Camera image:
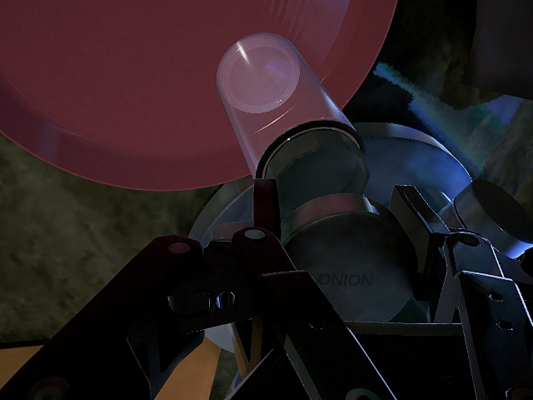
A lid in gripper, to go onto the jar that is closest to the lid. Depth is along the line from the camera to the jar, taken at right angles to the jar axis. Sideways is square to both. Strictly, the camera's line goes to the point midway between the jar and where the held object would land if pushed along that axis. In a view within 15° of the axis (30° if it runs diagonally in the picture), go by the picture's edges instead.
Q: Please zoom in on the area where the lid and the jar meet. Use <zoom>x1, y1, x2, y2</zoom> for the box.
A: <zoom>200, 50, 500, 350</zoom>
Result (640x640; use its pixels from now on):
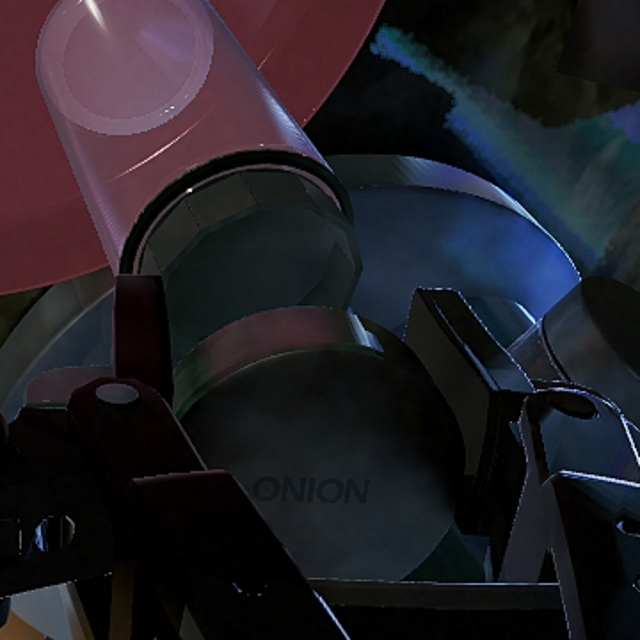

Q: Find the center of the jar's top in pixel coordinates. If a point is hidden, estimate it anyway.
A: (258, 293)

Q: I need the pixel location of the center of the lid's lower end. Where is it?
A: (293, 441)

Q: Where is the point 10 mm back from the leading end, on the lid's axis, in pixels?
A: (306, 477)

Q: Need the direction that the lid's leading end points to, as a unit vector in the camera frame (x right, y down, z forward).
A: [-0.04, -0.41, 0.91]

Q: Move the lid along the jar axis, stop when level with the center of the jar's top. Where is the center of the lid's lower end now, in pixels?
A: (226, 307)

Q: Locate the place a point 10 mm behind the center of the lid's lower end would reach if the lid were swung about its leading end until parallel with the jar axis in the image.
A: (319, 492)

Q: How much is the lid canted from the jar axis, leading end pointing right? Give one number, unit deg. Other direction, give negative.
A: 3.9

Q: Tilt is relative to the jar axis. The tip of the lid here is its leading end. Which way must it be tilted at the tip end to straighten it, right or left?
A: left

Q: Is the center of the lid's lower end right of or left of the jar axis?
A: Left

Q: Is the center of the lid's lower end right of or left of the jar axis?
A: Left

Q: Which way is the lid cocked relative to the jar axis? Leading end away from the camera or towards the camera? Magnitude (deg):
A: Away, 21.4 deg

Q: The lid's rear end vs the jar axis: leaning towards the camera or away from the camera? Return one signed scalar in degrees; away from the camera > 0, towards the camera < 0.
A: -21.4
